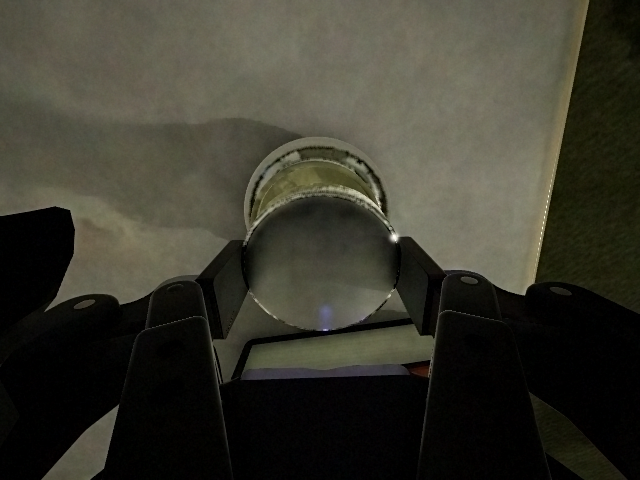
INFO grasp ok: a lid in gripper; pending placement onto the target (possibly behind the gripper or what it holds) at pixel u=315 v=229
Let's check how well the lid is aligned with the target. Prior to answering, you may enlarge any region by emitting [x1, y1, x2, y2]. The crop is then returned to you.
[190, 120, 440, 370]
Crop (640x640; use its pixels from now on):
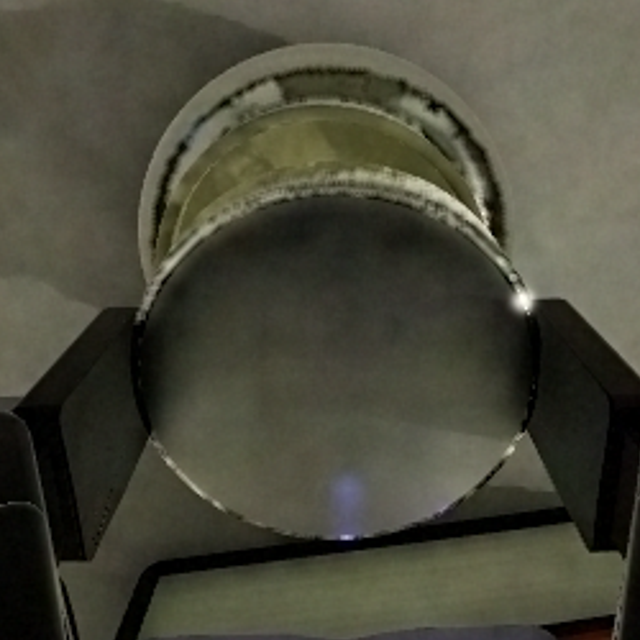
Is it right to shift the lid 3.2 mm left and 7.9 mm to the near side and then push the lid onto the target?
Not yet. Swing the lid's tail end 5° to the near side, pivoting on its leading end. Then make that move, and push it straight on.
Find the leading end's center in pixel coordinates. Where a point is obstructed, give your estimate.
[335, 345]
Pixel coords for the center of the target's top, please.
[322, 281]
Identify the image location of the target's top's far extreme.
[312, 430]
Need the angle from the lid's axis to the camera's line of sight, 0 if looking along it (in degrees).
28°
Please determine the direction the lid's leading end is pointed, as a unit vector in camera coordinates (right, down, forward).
[0.00, -0.42, 0.91]
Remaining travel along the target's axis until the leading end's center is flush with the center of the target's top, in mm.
10.7 mm
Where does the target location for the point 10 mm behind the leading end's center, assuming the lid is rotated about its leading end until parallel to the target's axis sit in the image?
[334, 370]
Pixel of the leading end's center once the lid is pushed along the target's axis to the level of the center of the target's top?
[336, 322]
